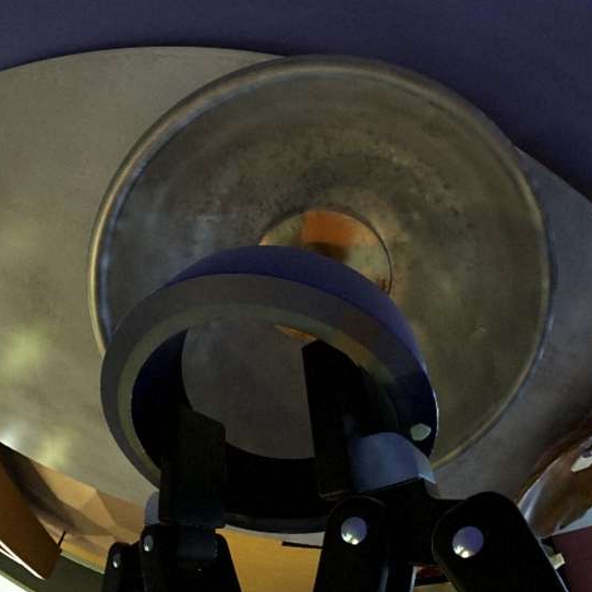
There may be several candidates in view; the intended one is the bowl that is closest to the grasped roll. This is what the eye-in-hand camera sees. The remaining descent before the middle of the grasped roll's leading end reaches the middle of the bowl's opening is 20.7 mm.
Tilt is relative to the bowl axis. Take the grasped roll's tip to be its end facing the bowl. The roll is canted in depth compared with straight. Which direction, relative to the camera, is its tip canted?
Away from the camera

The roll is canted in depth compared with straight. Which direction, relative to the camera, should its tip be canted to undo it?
Toward the camera

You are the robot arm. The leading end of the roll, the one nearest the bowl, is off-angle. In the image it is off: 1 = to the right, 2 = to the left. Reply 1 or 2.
1

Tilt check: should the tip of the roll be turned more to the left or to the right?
left

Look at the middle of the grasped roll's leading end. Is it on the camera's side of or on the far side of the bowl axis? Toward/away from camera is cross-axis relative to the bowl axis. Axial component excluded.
Far side
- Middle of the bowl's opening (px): (333, 345)
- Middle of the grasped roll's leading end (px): (274, 397)
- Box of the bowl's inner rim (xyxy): [99, 70, 549, 491]
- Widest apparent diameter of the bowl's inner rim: 452 px
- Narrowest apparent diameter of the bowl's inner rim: 421 px
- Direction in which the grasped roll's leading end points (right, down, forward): [0.15, -0.44, 0.88]
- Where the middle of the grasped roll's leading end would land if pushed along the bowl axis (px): (279, 362)
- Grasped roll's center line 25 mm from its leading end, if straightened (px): (266, 456)
